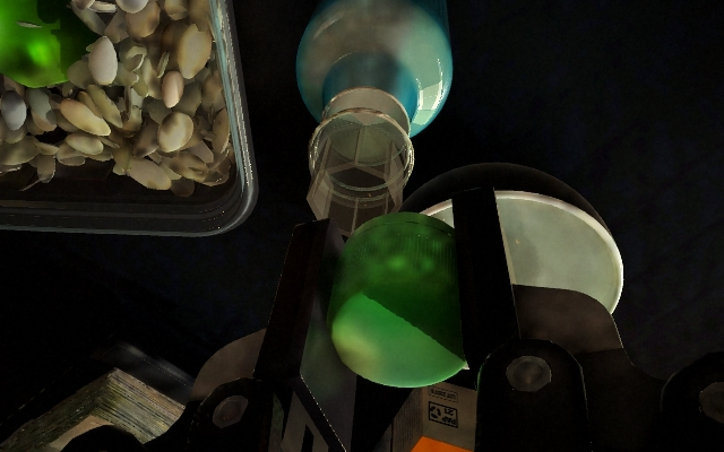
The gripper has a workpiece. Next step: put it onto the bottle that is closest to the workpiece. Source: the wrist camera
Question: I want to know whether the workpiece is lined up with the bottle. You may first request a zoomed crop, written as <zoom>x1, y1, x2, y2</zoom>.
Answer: <zoom>240, 110, 540, 410</zoom>
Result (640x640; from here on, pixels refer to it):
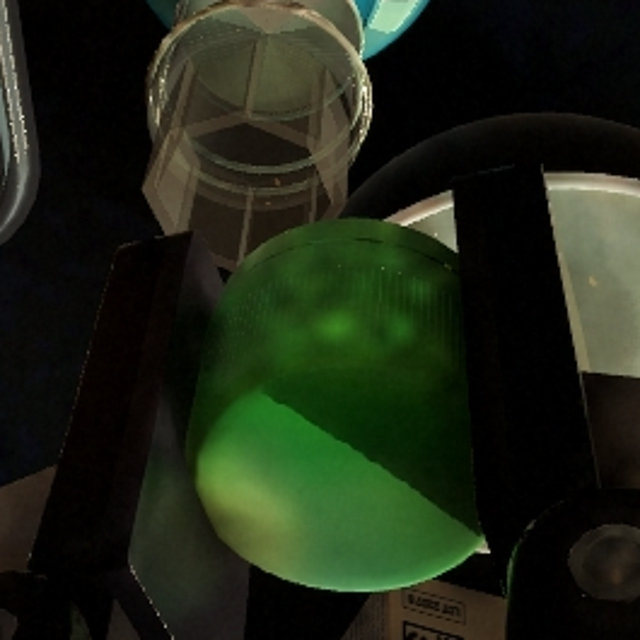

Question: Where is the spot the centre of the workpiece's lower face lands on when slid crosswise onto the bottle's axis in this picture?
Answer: (222, 332)

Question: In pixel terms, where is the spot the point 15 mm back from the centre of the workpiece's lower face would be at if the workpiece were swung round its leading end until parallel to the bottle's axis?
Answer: (351, 465)

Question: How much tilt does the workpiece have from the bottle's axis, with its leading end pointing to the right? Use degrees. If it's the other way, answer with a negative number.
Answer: +2

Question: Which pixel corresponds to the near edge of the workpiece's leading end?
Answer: (371, 217)

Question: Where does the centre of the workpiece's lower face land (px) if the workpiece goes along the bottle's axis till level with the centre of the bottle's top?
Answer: (359, 198)

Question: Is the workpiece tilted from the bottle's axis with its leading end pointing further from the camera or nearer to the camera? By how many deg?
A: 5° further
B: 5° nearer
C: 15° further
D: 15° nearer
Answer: A

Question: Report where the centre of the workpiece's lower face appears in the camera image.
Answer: (355, 336)

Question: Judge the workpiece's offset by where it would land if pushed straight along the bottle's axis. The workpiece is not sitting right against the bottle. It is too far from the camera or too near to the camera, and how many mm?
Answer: Too near to the camera, by 1.0 mm.

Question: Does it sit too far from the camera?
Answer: No.

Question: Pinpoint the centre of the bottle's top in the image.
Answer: (243, 196)

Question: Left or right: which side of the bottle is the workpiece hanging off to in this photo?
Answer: right

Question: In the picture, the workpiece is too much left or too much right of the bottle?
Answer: Too much right

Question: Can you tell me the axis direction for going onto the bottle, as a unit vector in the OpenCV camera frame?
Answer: [0.08, -0.62, 0.78]
